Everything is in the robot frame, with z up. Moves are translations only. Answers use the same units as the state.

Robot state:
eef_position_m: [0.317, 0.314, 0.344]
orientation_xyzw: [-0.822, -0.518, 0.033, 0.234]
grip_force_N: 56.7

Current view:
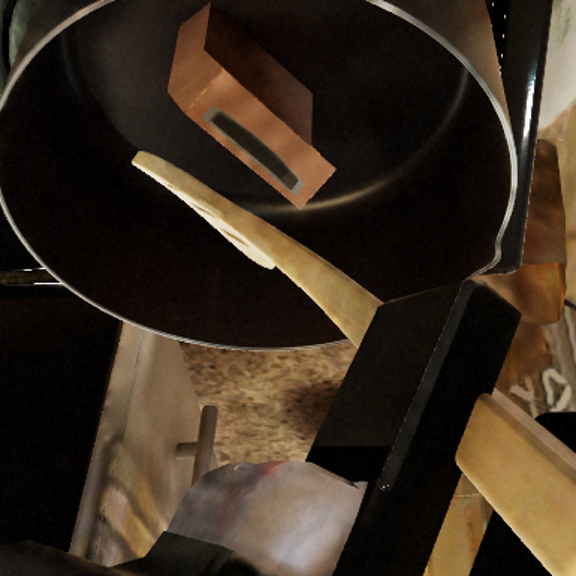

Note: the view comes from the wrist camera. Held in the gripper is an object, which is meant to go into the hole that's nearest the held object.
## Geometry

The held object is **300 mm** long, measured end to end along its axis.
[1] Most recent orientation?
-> [-0.822, -0.518, 0.033, 0.234]
